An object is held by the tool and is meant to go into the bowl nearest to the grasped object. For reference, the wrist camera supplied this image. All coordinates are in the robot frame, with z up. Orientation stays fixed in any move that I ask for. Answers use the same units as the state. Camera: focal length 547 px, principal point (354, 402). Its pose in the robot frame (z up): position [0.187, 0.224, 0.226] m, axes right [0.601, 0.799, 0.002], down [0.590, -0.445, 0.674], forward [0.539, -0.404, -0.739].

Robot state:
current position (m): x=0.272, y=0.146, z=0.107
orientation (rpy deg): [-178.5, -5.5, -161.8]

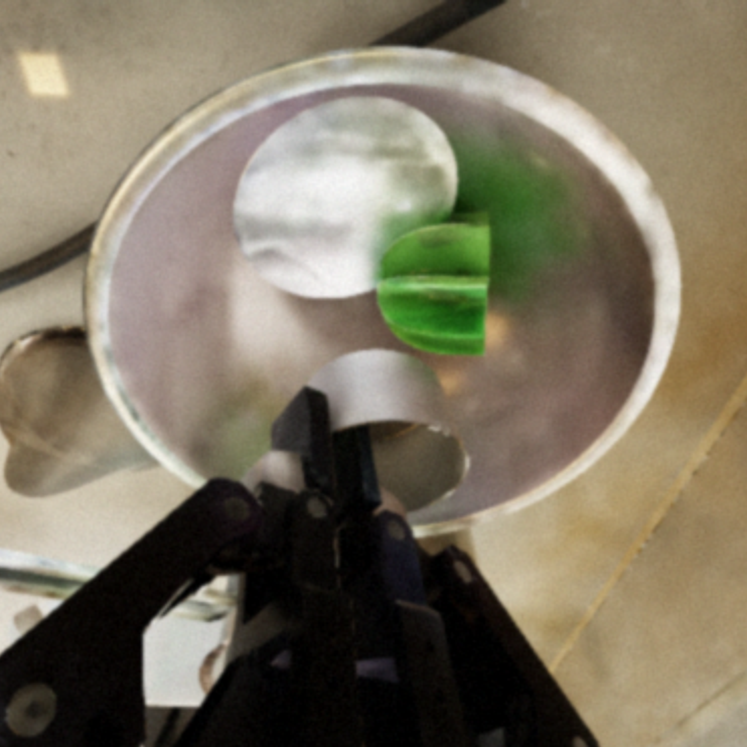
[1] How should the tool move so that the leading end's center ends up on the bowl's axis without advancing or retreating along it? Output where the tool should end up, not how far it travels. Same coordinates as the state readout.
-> x=0.273, y=0.148, z=0.107
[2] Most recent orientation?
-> [-178.5, -5.5, -161.8]
